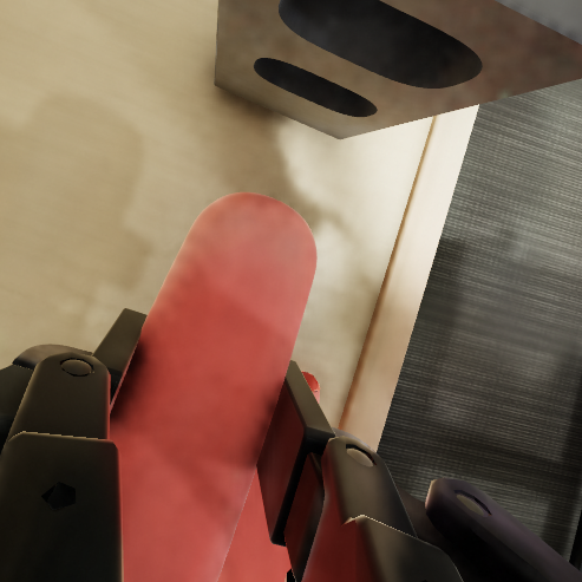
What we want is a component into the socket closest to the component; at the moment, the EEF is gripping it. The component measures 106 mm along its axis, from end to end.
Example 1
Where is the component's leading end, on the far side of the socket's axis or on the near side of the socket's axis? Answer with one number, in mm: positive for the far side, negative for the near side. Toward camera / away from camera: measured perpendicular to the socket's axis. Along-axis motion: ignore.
-10.3
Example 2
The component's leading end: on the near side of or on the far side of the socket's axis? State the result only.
Near side
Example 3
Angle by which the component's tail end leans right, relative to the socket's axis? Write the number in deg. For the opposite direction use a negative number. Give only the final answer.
0
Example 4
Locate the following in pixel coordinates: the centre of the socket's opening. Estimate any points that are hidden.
(313, 89)
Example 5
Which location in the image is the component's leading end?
(272, 198)
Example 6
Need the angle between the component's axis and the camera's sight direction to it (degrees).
90 degrees
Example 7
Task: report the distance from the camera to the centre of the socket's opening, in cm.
11.6 cm
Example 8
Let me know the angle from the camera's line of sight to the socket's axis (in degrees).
72 degrees
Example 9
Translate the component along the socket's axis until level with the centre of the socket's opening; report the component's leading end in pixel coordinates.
(319, 79)
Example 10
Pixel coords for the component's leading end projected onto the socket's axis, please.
(271, 197)
